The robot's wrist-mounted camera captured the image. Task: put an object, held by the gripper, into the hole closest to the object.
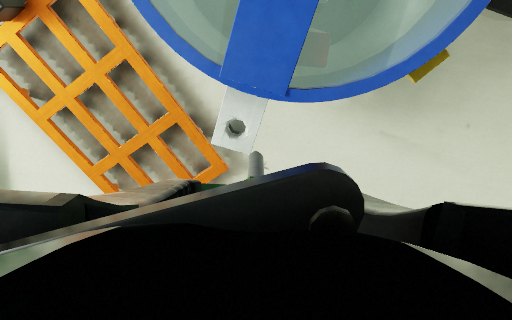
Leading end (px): [255, 152]
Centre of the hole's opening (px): [237, 128]
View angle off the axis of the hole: 19°
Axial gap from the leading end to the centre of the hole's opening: 13.0 mm
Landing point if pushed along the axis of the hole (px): [255, 141]
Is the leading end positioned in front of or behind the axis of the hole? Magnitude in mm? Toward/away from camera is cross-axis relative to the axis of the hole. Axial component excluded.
Behind, 5.0 mm
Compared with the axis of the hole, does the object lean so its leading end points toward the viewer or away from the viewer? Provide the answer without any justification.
Toward
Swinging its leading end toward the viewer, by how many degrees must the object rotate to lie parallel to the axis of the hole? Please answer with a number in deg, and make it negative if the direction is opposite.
-5
